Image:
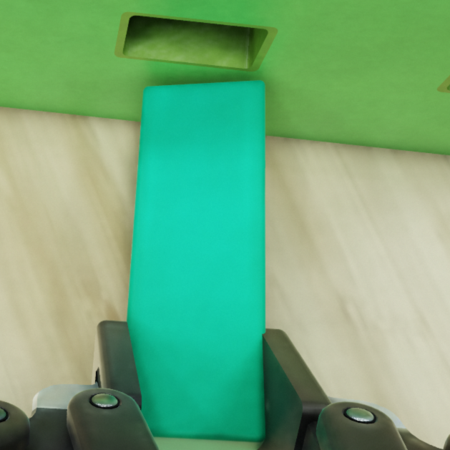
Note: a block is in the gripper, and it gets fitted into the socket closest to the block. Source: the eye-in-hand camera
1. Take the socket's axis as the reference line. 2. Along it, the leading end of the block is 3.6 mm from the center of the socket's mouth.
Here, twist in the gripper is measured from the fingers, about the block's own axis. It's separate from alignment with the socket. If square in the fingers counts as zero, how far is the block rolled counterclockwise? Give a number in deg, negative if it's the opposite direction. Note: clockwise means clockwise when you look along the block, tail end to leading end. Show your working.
Across its leading end, its midline runs from (145, 102) to (263, 96)
Square in the fingers, that would run from (145, 94) to (261, 105)
So it's rolled about 13° counterclockwise
Answer: 13
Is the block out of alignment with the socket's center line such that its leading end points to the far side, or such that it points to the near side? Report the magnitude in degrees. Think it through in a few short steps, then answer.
If it were straight, the block would be seen about 59° from end-on
It's seen about 50° from end-on
Its tail end leans 59 - 50 = 9° to the near side, so its leading end points to the far side
Answer: 9° to the far side
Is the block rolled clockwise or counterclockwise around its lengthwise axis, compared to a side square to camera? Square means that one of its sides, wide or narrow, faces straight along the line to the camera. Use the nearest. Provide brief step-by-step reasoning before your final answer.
Across its leading end, its midline runs from (145, 102) to (263, 96)
Square to the camera, that would run from (145, 101) to (263, 98)
So it's rolled about 2° counterclockwise
Answer: counterclockwise
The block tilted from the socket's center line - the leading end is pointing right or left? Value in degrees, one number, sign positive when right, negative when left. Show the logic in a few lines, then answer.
Leading end at (203, 99)
50 mm back along its center line: (197, 274)
If it were straight, that would be at (190, 287)
The difference has a component of 5.7 px right
At about 4.35 px/mm, that's 5.7 / 4.35 = 1.3 mm
Its tail end leans asin(1.3 / 50) = 1° that way, so its leading end points left
Answer: -1
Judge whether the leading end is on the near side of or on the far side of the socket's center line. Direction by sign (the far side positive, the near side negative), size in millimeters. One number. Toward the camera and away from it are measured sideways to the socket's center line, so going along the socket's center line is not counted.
18.6
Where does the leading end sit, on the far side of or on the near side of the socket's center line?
far side
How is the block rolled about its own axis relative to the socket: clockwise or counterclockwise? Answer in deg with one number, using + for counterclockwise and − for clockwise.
14
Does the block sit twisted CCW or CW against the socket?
It sits twisted 14° CCW.
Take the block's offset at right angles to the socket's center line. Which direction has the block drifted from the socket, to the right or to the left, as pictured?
It has drifted to the right.
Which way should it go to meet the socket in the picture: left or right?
Left
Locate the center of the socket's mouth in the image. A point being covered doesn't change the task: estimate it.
(192, 43)
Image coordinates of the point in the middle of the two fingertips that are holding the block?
(184, 363)
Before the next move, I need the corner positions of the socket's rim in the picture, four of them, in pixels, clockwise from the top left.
(130, 14), (269, 29), (250, 69), (121, 55)
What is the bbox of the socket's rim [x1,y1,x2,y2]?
[121, 14, 269, 69]
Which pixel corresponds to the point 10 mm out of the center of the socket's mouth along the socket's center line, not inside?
(189, 81)
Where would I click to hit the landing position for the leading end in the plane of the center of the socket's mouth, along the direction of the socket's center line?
(204, 86)
